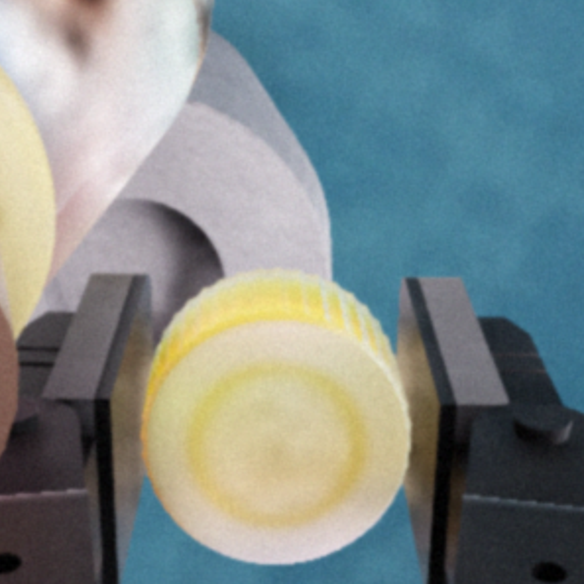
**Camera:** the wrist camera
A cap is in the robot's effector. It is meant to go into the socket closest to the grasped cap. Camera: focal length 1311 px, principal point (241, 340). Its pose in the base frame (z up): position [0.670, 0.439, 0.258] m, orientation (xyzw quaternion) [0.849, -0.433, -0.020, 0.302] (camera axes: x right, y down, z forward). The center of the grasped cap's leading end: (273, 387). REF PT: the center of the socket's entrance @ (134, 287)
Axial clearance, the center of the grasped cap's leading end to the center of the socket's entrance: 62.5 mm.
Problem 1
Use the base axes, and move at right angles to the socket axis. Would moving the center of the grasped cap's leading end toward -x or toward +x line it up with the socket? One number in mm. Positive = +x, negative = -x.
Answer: -21.7
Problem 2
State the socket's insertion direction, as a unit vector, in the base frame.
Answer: [0.00, -0.36, -0.93]
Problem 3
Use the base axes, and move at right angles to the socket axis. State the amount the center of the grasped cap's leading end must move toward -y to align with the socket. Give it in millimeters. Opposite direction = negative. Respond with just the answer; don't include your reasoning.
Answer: -15.0
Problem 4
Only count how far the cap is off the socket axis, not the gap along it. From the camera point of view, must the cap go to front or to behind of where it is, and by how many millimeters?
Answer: To behind, 13.7 mm
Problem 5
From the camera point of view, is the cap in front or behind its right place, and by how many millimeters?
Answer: In front, 13.7 mm
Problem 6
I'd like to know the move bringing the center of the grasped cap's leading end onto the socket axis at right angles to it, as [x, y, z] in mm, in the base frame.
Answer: [-21.7, 15.0, -5.9]
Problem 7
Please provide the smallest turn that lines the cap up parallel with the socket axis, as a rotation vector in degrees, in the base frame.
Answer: [-1, -4, 2]
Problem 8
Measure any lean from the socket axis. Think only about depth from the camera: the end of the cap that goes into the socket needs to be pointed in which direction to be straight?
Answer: Toward the camera
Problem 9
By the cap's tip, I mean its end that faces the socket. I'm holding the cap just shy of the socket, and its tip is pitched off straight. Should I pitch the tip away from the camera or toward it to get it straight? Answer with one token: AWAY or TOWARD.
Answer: TOWARD
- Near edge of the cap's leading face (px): (309, 271)
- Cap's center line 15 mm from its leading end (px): (276, 430)
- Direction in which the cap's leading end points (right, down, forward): [0.00, -0.29, 0.96]
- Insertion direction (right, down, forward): [0.06, -0.33, 0.94]
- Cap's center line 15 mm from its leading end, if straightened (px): (268, 436)
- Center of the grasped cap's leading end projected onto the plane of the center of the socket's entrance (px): (287, 251)
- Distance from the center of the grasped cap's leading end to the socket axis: 27.0 mm
